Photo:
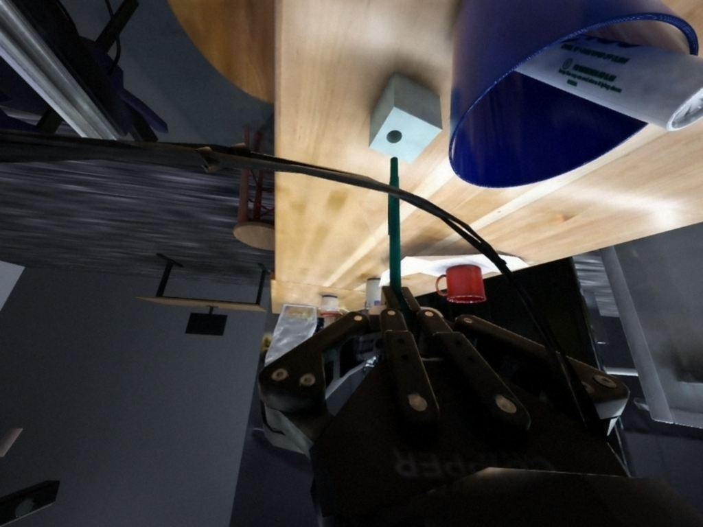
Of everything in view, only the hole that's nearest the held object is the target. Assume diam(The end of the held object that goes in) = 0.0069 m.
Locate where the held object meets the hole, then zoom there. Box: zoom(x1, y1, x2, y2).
zoom(340, 100, 440, 200)
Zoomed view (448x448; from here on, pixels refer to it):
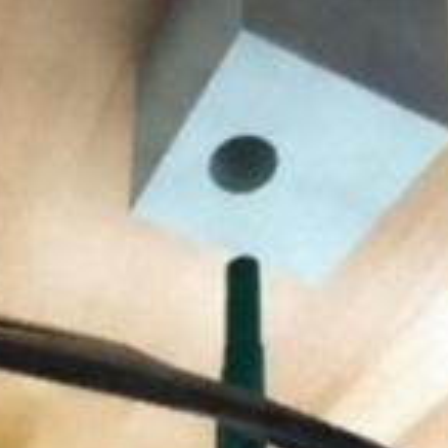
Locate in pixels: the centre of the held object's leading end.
(242, 263)
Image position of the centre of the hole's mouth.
(243, 165)
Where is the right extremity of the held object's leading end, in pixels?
(260, 262)
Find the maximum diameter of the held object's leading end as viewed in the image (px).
35 px
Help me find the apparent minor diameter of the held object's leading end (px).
21 px
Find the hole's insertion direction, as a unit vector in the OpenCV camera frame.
[0.07, -0.95, 0.32]
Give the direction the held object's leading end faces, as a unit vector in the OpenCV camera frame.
[0.02, -0.99, 0.16]
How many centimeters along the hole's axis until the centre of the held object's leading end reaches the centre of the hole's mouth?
2.05 cm
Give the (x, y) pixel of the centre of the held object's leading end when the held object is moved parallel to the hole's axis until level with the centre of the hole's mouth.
(243, 173)
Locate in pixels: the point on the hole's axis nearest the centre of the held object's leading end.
(242, 256)
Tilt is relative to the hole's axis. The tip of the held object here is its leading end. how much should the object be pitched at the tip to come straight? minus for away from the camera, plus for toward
-10°
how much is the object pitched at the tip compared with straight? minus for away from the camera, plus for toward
+10°
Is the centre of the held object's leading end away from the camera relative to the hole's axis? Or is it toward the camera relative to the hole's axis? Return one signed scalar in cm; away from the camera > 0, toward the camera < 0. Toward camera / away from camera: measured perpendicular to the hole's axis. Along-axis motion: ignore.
0.17
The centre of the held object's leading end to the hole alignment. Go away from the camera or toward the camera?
toward
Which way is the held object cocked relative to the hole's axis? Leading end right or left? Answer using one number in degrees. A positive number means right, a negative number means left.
-1
